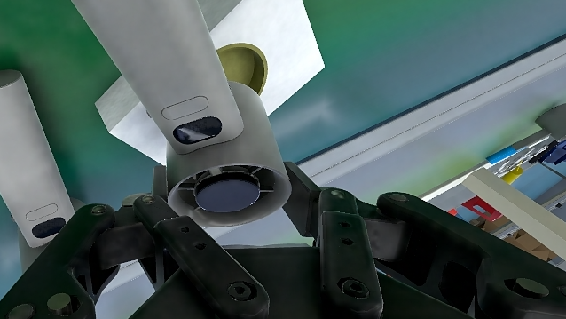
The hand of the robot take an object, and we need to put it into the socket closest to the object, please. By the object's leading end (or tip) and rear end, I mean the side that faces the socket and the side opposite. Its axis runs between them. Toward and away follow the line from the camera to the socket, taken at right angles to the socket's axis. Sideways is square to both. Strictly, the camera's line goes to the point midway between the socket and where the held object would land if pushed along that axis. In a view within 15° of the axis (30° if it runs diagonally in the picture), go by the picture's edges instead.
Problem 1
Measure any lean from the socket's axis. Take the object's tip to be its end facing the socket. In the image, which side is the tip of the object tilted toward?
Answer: Right
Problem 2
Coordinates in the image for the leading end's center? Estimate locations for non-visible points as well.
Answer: (214, 118)
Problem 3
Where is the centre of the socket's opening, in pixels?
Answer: (223, 92)
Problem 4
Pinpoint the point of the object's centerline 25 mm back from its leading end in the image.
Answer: (219, 152)
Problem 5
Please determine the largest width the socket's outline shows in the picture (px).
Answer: 100
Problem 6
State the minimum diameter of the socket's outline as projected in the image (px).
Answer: 64
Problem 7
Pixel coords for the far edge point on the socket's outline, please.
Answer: (241, 114)
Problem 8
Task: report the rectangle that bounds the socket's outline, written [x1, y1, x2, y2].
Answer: [180, 47, 264, 130]
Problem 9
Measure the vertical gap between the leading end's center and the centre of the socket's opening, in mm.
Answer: 15
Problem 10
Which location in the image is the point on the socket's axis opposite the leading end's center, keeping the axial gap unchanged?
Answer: (236, 106)
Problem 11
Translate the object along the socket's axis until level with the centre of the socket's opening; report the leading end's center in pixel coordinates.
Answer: (201, 103)
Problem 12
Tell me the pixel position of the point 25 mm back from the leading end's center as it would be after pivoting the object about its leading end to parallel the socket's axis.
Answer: (238, 146)
